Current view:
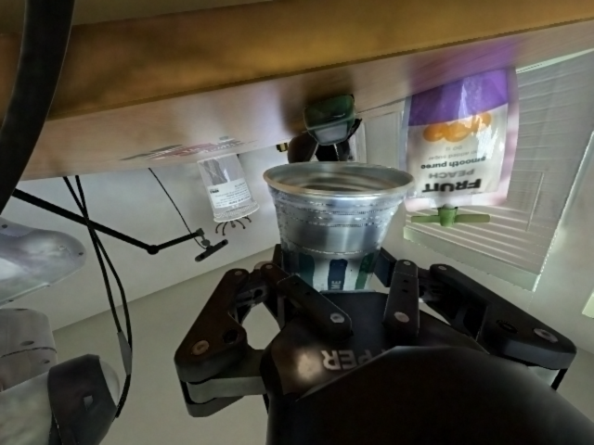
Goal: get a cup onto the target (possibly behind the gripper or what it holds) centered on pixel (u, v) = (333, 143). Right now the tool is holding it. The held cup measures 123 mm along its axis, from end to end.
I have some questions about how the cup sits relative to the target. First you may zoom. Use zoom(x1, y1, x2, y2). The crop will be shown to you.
zoom(250, 70, 470, 290)
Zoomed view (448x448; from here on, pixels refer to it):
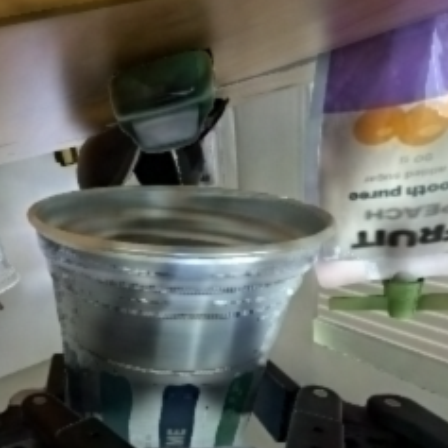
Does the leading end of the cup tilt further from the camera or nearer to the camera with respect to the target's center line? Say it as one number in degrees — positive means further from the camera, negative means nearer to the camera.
-2
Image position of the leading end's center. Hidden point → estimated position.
(172, 205)
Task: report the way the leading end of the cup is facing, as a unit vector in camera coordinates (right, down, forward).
[0.00, -0.89, -0.45]
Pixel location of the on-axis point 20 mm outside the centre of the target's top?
(178, 210)
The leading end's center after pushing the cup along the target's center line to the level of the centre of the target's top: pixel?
(164, 150)
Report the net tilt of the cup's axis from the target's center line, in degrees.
13
